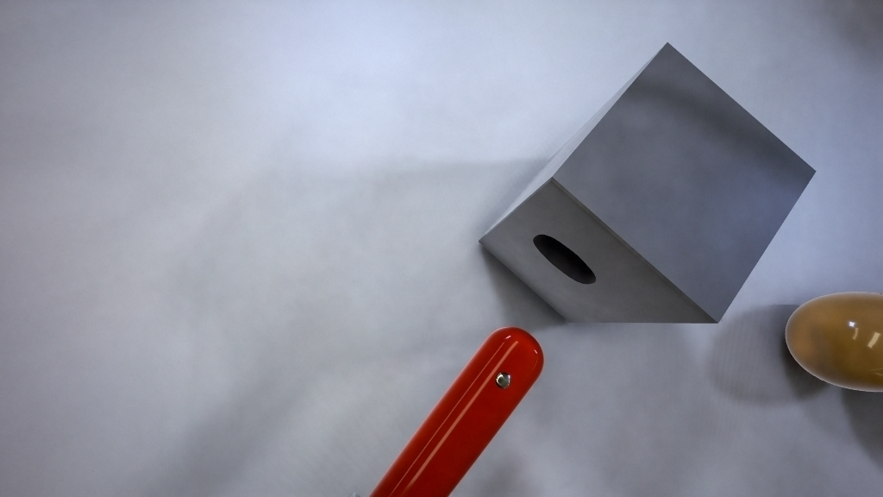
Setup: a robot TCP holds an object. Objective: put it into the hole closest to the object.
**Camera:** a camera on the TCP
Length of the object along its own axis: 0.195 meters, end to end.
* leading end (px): [529, 334]
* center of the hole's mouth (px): [563, 259]
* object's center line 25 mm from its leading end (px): [480, 399]
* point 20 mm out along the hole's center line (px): [528, 303]
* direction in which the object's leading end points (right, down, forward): [0.64, -0.73, 0.22]
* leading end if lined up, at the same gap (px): [512, 323]
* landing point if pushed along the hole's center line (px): [581, 267]
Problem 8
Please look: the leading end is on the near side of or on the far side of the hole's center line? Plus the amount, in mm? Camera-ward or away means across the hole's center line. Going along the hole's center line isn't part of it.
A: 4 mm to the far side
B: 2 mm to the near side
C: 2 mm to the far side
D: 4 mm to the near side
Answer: D
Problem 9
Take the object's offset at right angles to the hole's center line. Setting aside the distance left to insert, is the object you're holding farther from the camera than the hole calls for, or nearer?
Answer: Nearer
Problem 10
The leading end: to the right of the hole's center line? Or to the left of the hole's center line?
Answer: right
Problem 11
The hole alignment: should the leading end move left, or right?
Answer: left
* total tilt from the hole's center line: 0.7°
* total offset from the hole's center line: 7 mm
